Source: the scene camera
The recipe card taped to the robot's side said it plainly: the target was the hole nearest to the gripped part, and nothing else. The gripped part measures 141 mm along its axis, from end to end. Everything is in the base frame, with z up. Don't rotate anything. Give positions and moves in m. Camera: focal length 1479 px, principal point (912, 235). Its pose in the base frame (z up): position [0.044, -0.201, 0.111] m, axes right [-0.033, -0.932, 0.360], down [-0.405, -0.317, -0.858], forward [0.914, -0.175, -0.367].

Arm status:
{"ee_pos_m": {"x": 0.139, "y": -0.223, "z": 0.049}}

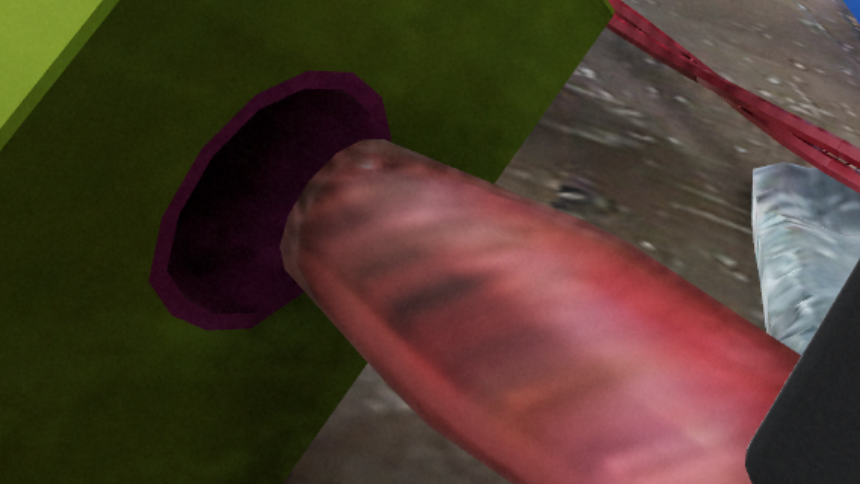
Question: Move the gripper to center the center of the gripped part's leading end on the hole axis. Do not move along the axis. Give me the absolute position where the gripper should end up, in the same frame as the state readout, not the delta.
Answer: {"x": 0.138, "y": -0.222, "z": 0.047}
